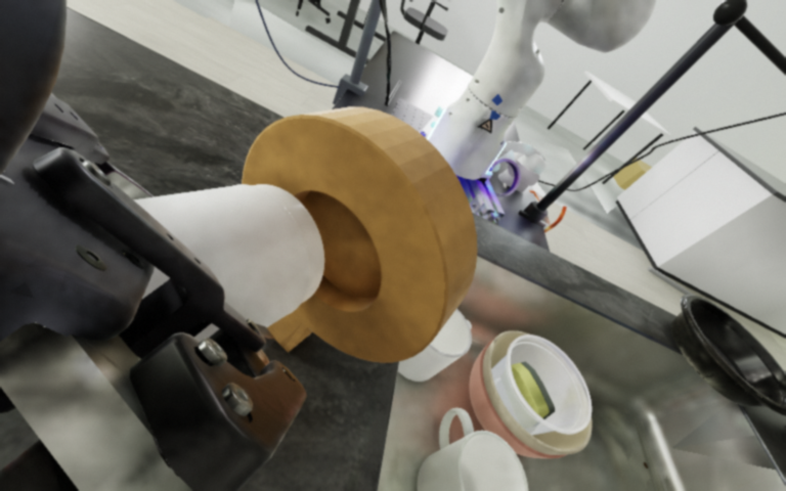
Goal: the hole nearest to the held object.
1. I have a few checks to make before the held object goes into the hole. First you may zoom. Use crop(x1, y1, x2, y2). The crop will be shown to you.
crop(170, 80, 470, 380)
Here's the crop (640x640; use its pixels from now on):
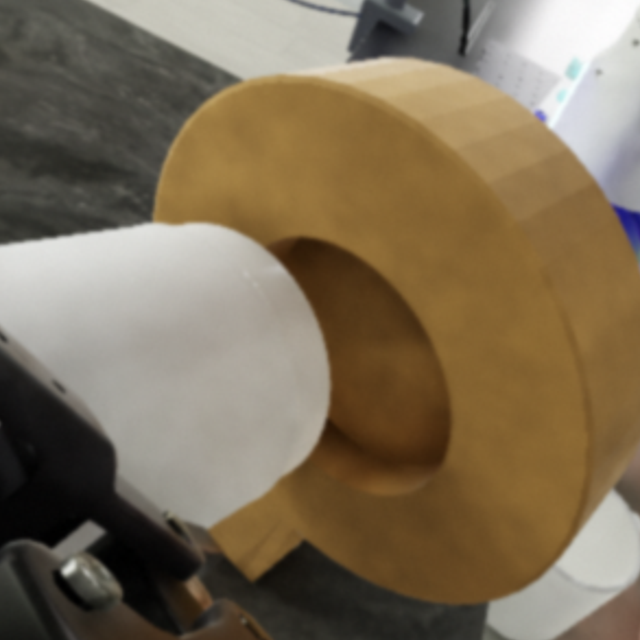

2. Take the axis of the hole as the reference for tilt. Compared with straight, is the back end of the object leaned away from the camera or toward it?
Toward the camera

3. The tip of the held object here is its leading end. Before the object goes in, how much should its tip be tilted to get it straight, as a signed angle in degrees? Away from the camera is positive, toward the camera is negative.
-11°

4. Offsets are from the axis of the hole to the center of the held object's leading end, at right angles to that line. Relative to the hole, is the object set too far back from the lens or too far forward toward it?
Too far back from the lens, 22 mm.
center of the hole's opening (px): [335, 374]
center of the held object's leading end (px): [228, 354]
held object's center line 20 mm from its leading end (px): [165, 378]
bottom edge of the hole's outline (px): [405, 493]
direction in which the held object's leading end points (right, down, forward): [0.44, -0.27, 0.85]
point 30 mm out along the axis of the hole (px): [240, 432]
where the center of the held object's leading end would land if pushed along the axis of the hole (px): [256, 340]
